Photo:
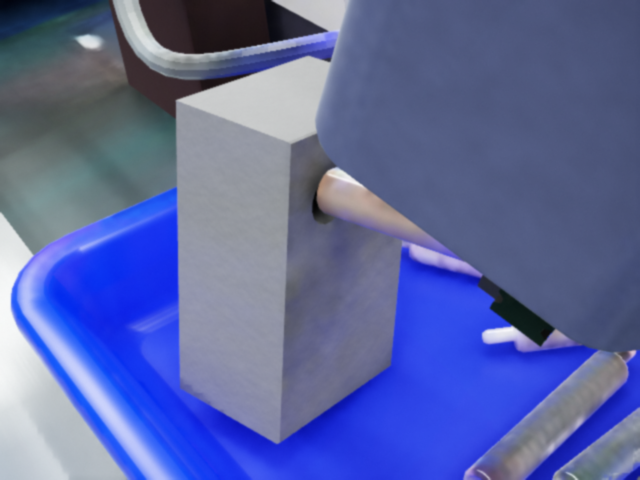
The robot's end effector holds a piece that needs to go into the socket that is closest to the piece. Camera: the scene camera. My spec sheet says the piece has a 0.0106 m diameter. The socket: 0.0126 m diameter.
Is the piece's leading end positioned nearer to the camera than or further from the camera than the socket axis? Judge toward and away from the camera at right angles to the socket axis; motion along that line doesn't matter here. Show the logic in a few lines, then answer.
Leading end at (330, 189), socket at (329, 198)
Gap along the axis ≈ 2.7 mm
Pushed straight in, it lands at (320, 186)
Its miss has a component of 12.8 px nearer to the camera
Scale that way ≈ 2.44 px/mm
Offset = 12.8 / 2.44 = 5.2 mm
=> Nearer
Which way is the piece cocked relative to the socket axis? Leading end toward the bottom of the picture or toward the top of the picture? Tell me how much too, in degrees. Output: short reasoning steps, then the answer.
Leading end at (330, 189)
10 mm back along its center line: (366, 201)
If it were straight, that would be at (365, 203)
The difference has a component of 2.1 px toward the top of the picture
At about 4.56 px/mm, that's 2.1 / 4.56 = 0.5 mm
Its rear end leans asin(0.5 / 10) = 3° that way, so its leading end points toward the bottom of the picture
=> Down, 3 deg
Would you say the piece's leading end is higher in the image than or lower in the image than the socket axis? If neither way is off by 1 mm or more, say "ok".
Higher
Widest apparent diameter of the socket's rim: 56 px
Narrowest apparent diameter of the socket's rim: 31 px
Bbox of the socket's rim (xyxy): [312, 171, 347, 224]
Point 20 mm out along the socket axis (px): (400, 226)
